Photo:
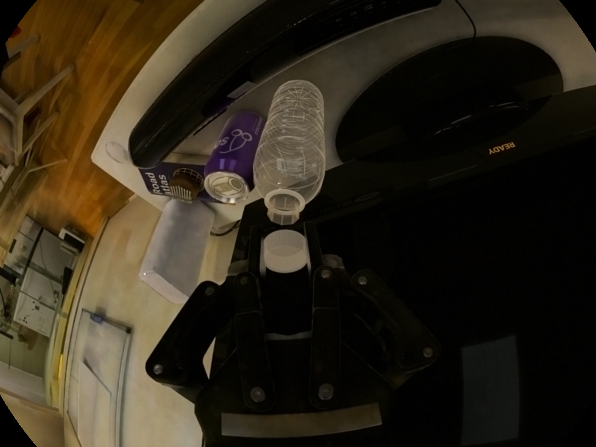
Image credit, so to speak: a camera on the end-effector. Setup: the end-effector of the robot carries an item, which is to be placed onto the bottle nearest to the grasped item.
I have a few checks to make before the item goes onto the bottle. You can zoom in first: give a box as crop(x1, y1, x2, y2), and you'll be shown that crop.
crop(240, 180, 350, 290)
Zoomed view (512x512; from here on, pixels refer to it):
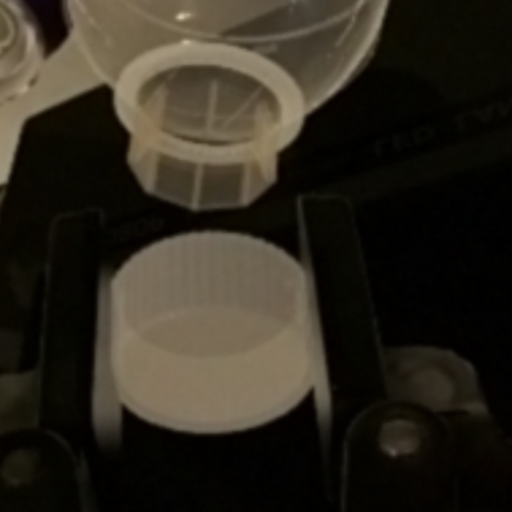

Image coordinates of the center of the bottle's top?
[201, 171]

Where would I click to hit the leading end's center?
[209, 301]

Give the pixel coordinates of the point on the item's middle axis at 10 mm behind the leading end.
[212, 357]

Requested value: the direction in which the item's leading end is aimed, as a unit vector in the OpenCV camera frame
[-0.07, -0.69, 0.72]

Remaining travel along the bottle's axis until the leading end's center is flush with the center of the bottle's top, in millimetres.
26.9 mm

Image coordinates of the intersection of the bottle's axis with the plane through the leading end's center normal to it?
[183, 321]

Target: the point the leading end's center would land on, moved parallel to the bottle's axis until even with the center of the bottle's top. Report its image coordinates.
[226, 148]

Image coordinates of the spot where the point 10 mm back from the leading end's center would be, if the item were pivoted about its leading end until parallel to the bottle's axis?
[203, 365]

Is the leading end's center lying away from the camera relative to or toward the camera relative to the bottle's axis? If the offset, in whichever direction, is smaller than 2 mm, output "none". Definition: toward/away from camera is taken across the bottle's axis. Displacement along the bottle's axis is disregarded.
Toward

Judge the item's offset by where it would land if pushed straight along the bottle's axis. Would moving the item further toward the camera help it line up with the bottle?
No

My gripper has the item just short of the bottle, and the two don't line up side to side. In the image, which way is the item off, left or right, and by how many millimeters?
Right, 3.4 mm

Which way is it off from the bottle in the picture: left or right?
Right

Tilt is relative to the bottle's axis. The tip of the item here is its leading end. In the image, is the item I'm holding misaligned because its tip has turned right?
No

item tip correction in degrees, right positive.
6

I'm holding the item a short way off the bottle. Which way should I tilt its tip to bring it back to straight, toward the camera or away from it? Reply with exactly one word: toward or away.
toward

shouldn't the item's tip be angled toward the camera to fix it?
yes
